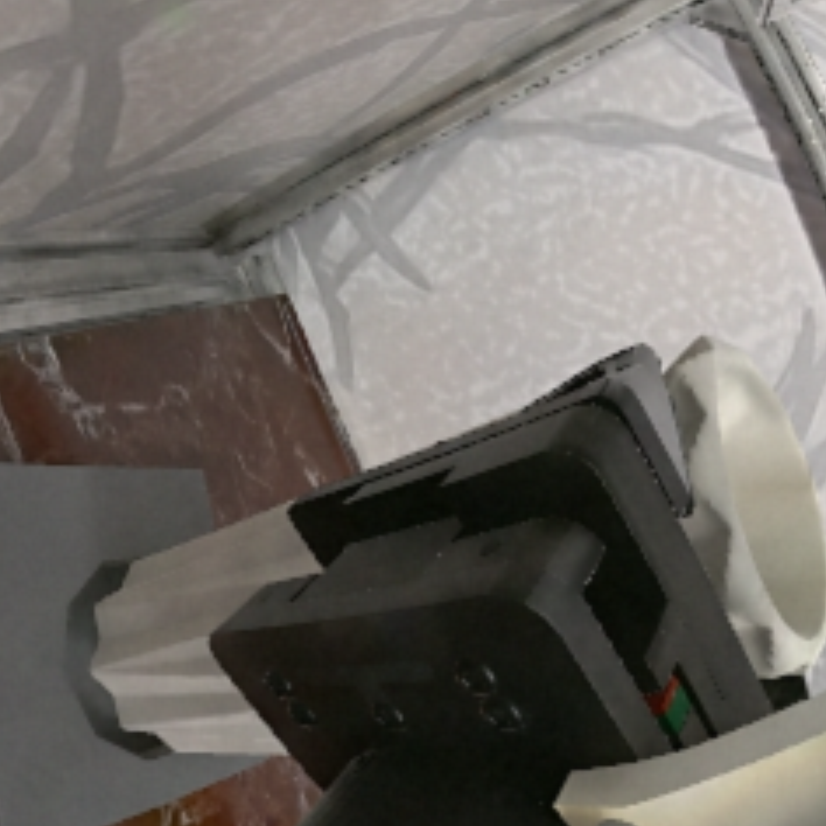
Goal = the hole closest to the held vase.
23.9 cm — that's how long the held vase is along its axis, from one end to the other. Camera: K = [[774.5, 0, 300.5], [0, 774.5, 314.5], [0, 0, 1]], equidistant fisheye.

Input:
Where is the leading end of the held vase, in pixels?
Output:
(178, 652)
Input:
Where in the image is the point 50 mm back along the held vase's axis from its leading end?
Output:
(246, 641)
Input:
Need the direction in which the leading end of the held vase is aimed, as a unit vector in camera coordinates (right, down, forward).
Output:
[-0.61, 0.42, 0.67]
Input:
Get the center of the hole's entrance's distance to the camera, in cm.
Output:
33.4 cm
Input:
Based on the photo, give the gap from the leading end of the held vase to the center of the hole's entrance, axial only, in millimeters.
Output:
14.4 mm
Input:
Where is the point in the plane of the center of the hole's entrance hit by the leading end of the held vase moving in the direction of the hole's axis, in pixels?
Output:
(154, 655)
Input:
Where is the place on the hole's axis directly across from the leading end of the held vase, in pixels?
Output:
(172, 653)
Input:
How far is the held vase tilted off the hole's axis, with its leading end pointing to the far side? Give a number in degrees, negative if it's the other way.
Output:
+15
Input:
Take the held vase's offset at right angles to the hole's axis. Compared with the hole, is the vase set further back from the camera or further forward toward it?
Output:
Further back
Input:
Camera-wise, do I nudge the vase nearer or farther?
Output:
nearer
